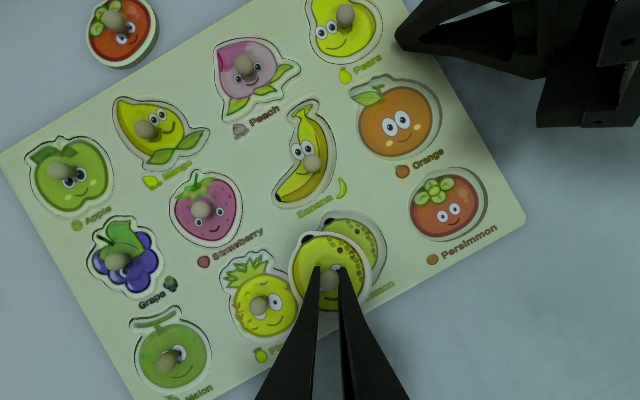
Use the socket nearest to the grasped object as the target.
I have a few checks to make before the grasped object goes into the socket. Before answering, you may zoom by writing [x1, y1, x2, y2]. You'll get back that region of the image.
[230, 170, 430, 370]
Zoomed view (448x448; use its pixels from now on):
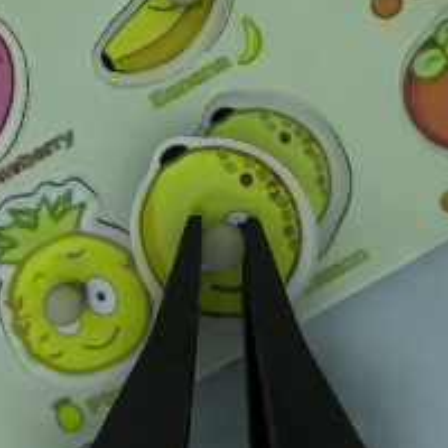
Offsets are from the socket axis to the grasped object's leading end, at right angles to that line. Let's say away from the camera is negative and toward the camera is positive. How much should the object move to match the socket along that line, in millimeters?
+7.2 mm
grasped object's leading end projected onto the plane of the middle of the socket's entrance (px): (221, 214)
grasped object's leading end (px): (222, 231)
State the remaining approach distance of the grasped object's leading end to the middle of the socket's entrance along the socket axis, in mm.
Hard to tell when looking along the axis: about 4 to 20 mm. A side view would help.
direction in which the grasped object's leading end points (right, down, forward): [0.02, 0.07, 1.00]
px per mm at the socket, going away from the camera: 3.3
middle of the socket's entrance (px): (266, 179)
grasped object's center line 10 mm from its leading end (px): (223, 242)
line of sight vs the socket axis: 15°
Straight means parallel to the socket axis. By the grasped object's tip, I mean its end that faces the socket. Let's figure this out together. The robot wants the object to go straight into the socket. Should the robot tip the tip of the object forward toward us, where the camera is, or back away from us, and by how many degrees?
Forward toward us, 4 degrees.
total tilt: 4°
